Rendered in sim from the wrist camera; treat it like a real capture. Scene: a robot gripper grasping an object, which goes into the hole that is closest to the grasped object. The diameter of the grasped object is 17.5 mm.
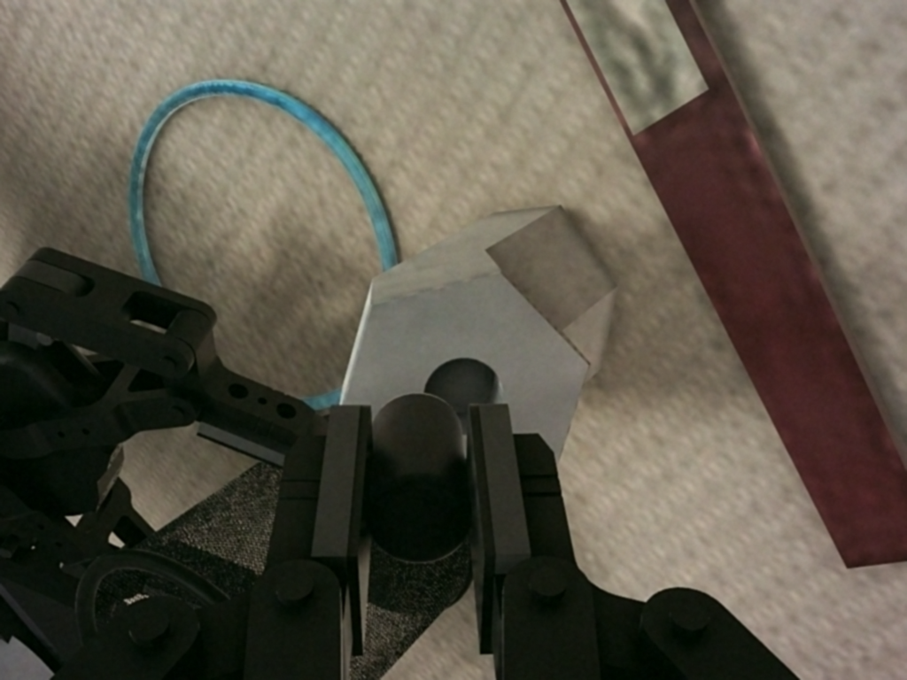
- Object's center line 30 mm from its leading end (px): [420, 518]
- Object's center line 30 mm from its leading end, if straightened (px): [421, 482]
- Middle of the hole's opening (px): [463, 396]
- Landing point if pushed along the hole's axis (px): [412, 384]
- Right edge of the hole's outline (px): [503, 396]

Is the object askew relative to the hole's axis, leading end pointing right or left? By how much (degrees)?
0°

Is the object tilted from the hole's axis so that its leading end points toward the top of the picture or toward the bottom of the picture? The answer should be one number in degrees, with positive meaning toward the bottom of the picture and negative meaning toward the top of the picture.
-13

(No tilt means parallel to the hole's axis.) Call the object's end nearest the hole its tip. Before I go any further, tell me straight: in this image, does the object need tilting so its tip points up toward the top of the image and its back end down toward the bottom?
No
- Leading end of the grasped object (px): [416, 429]

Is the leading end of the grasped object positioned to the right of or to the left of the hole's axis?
Left

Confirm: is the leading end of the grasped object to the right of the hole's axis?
No
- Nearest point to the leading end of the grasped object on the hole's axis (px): [476, 443]

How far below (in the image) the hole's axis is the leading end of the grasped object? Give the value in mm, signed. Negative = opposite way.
-3.0

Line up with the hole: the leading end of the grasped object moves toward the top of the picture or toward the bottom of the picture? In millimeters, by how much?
Down, 3.0 mm
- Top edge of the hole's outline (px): [463, 357]
